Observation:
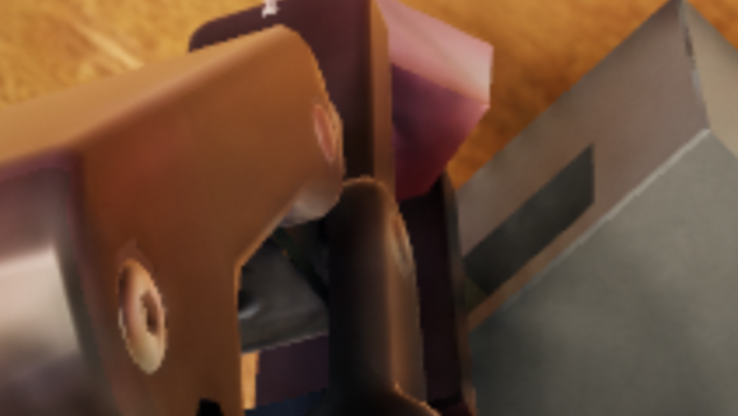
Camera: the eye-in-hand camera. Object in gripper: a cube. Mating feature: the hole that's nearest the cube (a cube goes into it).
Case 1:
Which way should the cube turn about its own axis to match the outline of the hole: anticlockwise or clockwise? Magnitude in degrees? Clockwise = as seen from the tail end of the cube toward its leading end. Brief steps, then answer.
Across its leading end, its midline runs from (384, 222) to (490, 74)
Matched to the hole, that would run from (384, 224) to (490, 73)
So it's rolled about 2° clockwise
So: Anticlockwise, 2°

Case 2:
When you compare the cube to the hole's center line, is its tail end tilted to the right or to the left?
Left

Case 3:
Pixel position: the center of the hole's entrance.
(520, 236)

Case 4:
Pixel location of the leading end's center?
(436, 149)

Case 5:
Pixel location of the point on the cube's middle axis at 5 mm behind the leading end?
(401, 126)

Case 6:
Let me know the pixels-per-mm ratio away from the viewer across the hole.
2.3

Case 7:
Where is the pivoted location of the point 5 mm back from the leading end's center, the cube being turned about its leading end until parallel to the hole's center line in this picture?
(406, 119)

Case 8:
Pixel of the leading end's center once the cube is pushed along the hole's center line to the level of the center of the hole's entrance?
(526, 241)
